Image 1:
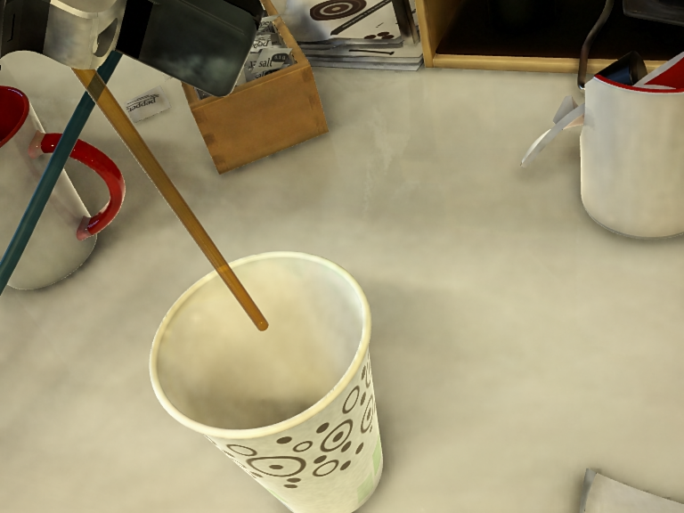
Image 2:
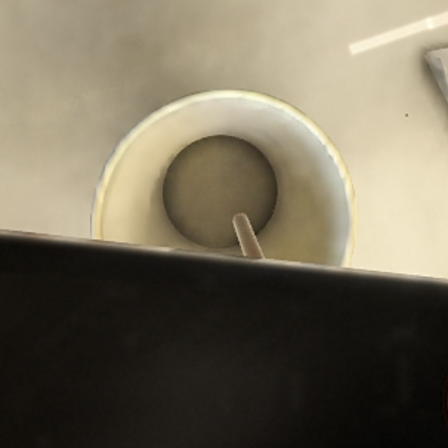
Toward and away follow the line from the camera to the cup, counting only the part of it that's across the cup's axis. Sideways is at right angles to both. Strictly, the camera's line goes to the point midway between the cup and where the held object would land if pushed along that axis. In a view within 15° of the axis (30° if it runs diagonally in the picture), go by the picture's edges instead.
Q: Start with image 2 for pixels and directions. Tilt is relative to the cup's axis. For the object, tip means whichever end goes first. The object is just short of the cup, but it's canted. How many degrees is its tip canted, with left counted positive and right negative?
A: +2°

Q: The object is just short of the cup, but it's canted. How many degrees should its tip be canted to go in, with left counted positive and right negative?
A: -2°

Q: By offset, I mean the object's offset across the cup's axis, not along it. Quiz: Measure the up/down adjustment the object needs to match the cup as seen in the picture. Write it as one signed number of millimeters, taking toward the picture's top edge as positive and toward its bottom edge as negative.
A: -1.5 mm

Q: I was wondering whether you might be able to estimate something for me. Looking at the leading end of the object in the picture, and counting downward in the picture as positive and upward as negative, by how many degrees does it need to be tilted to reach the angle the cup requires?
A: +7°

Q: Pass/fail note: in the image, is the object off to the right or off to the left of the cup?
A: Off to the right

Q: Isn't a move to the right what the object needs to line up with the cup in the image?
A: No
